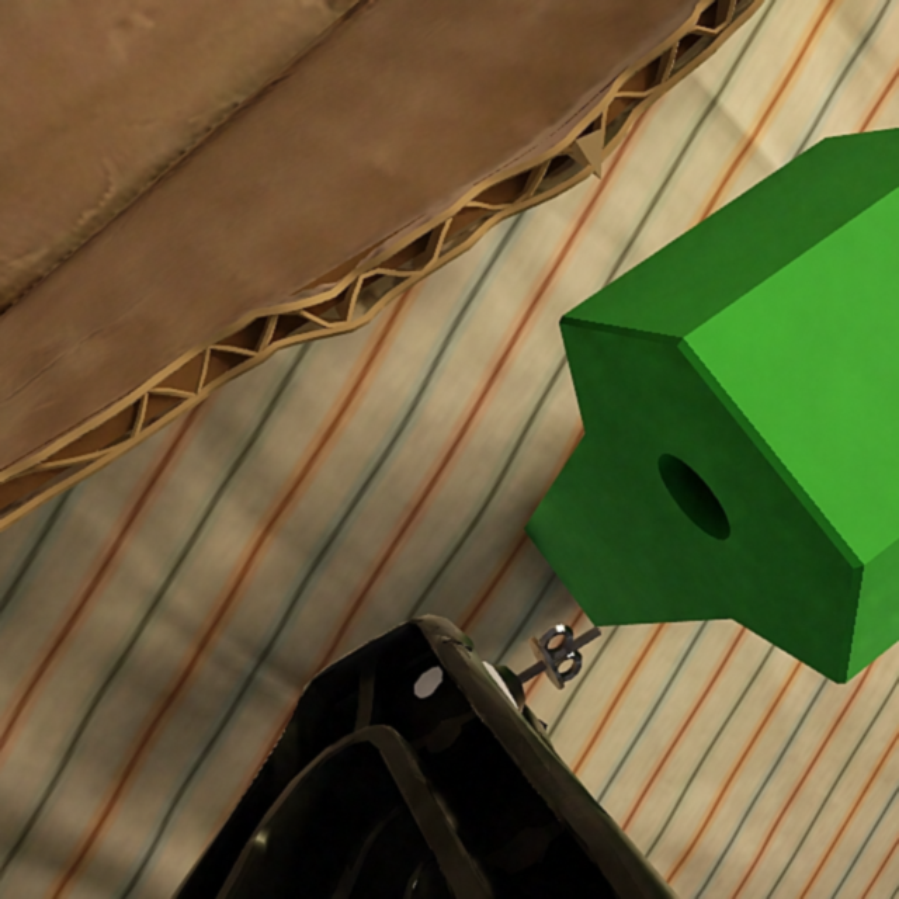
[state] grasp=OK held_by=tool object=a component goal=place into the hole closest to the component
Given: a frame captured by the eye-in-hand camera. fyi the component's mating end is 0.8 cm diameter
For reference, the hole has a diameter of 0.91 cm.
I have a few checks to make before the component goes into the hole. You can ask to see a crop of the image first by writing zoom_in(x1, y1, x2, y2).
zoom_in(470, 350, 890, 770)
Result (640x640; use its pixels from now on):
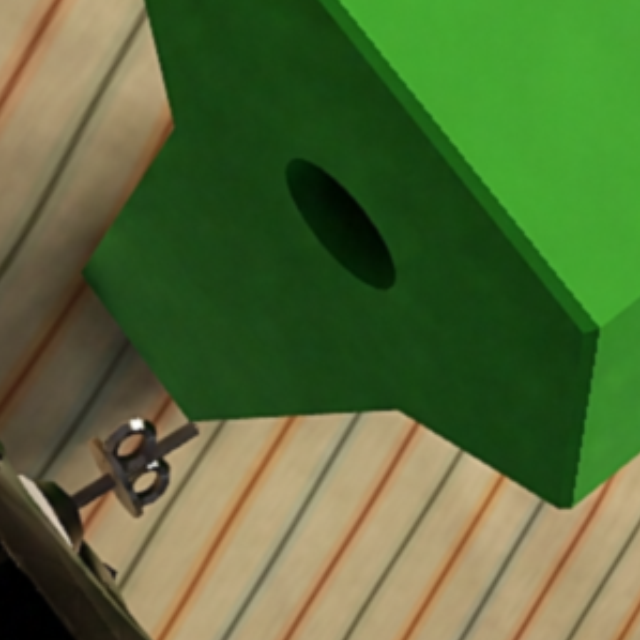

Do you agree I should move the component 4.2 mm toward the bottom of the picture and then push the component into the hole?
No. That move goes the wrong way. Tilt the component's back end 5 degrees toward the bottom of the picture, pivoting on its leading end. Move the component 4.2 mm toward the top of the picture. Then guide it straight in.
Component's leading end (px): (197, 425)
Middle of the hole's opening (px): (338, 224)
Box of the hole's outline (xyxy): [285, 158, 395, 289]
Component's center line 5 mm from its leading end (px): (120, 474)
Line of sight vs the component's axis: 78 degrees
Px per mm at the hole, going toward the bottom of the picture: 18.1
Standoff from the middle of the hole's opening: 13.5 mm
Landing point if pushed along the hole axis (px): (388, 282)
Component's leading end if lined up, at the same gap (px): (149, 363)
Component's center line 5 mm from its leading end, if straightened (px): (124, 481)
